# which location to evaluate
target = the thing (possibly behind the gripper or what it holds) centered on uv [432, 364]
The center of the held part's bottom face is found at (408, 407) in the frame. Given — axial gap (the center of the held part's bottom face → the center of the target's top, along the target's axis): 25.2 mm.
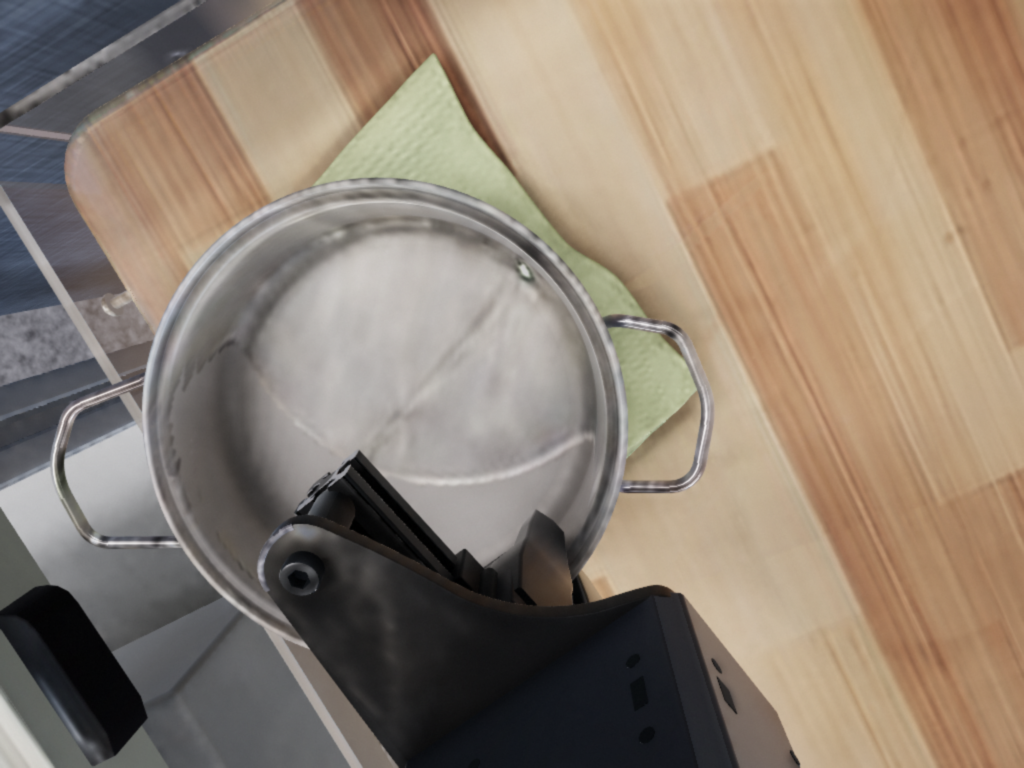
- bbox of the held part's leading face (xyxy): [233, 224, 590, 581]
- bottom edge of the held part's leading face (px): (410, 582)
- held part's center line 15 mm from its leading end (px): (395, 417)
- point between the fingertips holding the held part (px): (524, 573)
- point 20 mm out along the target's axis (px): (417, 380)
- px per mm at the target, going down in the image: 3.8
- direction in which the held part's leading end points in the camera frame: [0.07, -0.12, 0.99]
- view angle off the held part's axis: 14 deg
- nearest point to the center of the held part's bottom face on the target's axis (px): (412, 384)
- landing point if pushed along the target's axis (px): (428, 384)
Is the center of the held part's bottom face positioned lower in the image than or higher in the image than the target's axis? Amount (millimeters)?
lower, 5.4 mm
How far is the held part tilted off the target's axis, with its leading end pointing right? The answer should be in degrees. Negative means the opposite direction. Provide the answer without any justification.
-1
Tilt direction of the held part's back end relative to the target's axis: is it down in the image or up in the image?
up
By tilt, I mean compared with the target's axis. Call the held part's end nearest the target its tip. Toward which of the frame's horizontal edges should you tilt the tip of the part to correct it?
Toward the top edge
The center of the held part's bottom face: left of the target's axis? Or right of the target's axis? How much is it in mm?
left, 1.1 mm
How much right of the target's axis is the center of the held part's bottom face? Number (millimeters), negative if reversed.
-1.1
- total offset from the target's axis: 5.5 mm
